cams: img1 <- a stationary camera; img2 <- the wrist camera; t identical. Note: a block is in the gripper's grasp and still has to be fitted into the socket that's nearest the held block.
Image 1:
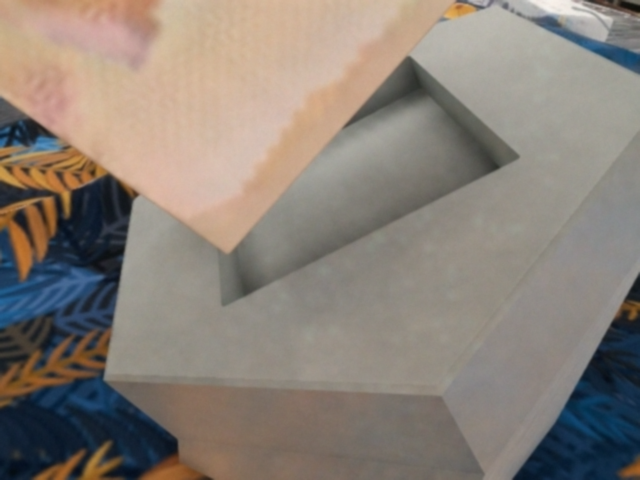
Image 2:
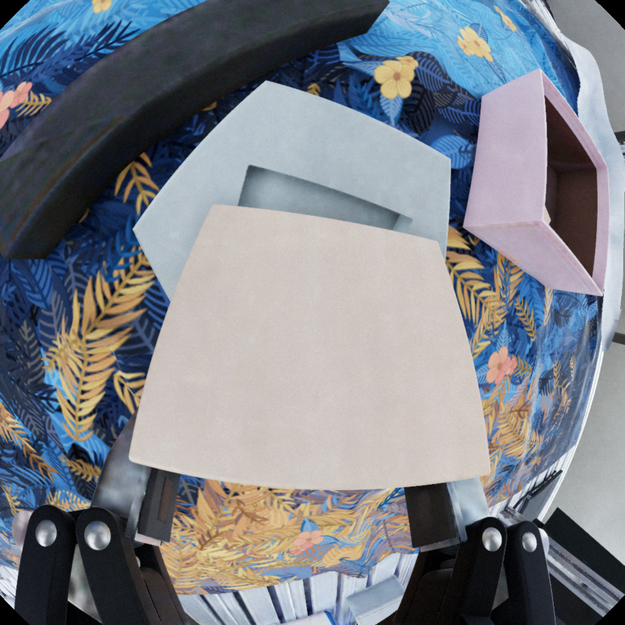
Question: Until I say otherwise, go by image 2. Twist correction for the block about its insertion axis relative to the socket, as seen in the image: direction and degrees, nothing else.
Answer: clockwise 11°

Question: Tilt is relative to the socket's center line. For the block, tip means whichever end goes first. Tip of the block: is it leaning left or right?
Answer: Right.

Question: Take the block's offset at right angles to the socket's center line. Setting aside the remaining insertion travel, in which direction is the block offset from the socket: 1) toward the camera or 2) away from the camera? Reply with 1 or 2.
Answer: 1

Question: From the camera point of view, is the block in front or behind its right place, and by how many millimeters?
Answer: In front, 1.2 mm

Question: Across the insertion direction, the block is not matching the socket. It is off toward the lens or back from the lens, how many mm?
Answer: Toward the lens, 1.2 mm.

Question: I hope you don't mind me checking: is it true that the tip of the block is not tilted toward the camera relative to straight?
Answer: No

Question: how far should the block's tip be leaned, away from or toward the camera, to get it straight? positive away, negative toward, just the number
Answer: +14°

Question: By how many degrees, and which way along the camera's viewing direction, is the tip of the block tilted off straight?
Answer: 14° toward the camera
